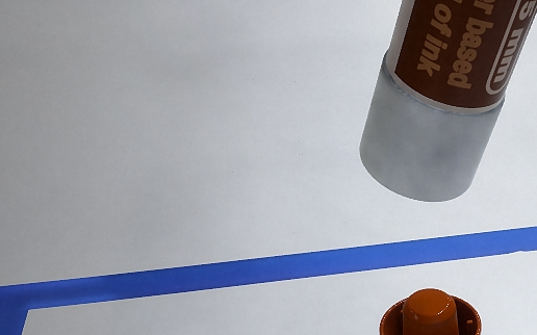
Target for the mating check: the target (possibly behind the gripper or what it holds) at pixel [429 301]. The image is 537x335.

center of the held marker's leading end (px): [416, 162]
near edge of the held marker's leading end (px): [416, 201]
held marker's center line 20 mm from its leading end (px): [453, 52]
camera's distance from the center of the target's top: 15.0 cm
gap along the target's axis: 27 mm
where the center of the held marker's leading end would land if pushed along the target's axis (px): [424, 295]
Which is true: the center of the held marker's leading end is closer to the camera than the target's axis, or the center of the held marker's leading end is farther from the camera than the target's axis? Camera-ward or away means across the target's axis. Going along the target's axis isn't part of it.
farther
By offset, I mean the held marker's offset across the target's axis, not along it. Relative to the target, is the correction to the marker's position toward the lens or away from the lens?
Toward the lens
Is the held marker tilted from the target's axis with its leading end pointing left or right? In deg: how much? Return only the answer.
left, 17.5°
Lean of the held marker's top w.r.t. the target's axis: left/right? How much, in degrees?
right, 17.5°
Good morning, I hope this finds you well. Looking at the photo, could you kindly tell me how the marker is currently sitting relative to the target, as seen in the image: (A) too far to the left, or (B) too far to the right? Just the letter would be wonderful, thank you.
A
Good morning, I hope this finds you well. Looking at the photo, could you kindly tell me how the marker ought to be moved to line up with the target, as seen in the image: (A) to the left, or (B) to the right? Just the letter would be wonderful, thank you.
B
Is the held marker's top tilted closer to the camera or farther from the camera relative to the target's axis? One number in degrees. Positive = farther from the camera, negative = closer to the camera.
-7.4
